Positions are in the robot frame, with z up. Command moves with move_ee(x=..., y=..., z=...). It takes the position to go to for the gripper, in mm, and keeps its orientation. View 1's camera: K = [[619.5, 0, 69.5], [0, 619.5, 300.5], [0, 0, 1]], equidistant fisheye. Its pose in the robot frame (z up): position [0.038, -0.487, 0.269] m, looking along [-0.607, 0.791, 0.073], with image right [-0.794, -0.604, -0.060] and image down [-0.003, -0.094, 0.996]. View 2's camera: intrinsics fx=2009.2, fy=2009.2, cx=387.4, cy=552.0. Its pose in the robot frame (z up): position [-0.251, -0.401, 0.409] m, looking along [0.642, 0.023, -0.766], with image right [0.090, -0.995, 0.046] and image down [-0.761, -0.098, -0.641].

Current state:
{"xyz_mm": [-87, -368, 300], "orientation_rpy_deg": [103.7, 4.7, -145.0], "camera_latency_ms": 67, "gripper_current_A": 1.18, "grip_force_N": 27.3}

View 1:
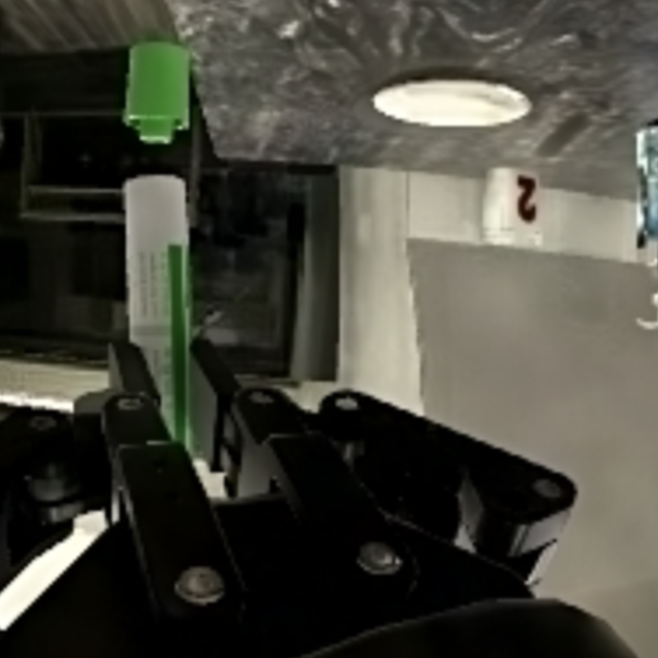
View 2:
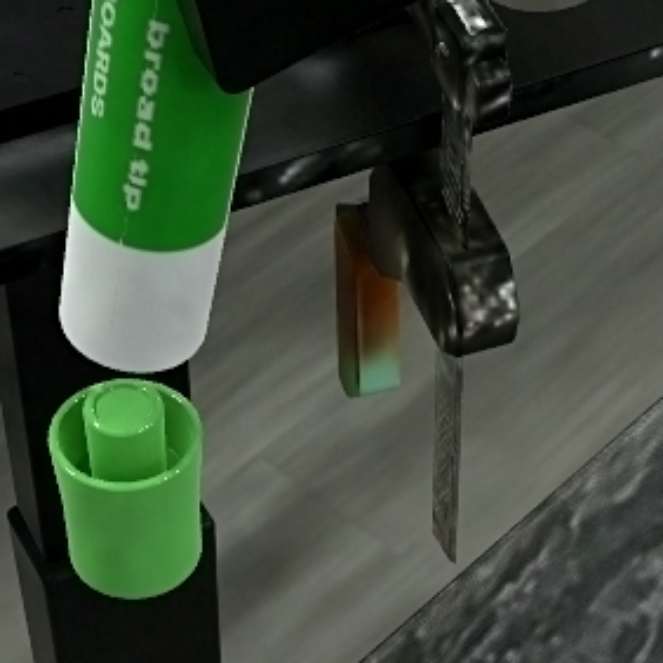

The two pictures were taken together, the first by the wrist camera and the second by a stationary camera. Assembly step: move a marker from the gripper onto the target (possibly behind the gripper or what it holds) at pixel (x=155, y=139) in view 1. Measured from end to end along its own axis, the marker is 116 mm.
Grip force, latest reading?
27.3 N
